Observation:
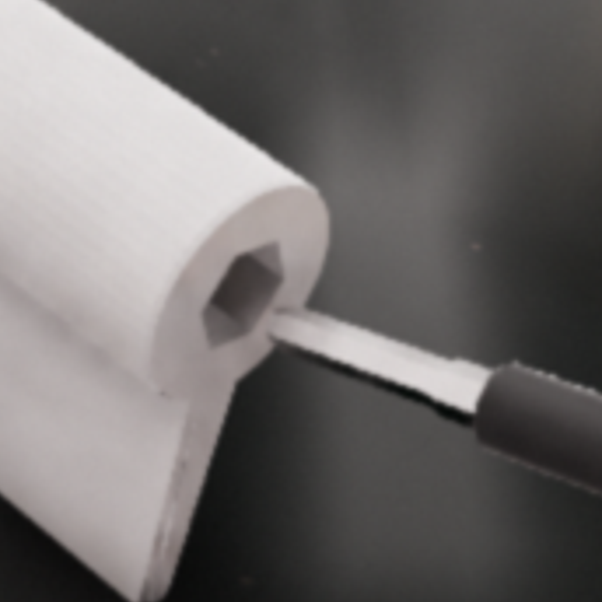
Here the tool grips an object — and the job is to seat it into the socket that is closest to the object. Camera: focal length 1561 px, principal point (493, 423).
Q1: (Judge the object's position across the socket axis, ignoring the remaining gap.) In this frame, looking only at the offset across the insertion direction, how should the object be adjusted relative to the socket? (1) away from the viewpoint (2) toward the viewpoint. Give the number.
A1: 2

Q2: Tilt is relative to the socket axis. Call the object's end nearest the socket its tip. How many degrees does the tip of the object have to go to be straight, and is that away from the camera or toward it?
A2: 4.3°, toward the camera

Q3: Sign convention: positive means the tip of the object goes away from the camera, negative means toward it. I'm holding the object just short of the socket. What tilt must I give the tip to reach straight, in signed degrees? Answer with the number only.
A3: -4.3

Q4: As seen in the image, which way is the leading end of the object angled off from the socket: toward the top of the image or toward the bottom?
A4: bottom

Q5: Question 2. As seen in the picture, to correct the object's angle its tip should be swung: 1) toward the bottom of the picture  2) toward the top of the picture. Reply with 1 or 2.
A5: 2

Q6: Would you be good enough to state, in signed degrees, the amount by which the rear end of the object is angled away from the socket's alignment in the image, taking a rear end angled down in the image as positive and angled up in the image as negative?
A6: -13.5°
